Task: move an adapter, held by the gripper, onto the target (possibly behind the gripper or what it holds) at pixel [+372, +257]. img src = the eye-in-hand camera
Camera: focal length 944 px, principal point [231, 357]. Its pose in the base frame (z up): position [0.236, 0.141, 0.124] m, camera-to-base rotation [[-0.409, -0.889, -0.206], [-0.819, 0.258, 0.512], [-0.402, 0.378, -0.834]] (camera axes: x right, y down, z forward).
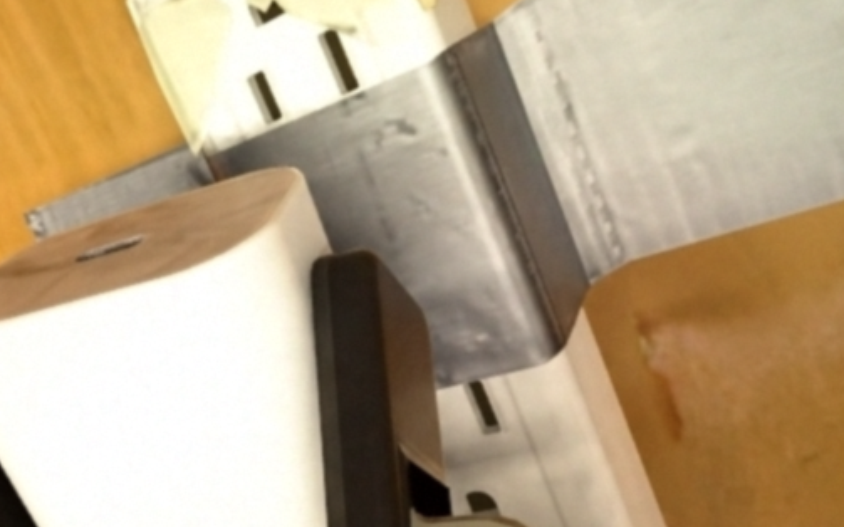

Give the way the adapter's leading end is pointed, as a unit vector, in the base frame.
[0.17, 0.06, -0.98]

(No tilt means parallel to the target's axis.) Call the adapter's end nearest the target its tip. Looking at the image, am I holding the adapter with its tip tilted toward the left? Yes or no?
Yes

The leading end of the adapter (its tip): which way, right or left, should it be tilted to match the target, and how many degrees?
Right, 7°

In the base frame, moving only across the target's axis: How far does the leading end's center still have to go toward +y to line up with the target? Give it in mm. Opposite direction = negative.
-11

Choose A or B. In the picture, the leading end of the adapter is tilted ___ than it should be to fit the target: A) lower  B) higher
B

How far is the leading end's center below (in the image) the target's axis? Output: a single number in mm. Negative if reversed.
3

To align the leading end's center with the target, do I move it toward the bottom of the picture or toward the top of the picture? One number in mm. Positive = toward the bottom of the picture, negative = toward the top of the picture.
-3

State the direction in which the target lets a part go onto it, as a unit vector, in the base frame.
[0.00, 0.00, -1.00]

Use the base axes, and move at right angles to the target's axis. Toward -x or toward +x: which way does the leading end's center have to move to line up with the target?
-x

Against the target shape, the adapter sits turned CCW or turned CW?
CW

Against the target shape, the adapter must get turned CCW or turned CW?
CCW

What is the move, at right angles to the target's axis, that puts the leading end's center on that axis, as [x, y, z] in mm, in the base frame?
[-1.5, -10.7, 0.0]
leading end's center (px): [220, 348]
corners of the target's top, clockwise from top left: [203, 158], [434, 52], [553, 363], [321, 423]
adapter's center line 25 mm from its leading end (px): [153, 465]
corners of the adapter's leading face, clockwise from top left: [40, 236], [284, 160], [397, 458], [171, 493]
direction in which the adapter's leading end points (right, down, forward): [0.28, -0.51, 0.82]
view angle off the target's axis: 23°
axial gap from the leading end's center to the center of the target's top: 33 mm
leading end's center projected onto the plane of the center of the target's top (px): [307, 269]
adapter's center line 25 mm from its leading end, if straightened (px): [123, 435]
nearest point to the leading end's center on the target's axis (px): [296, 336]
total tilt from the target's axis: 10°
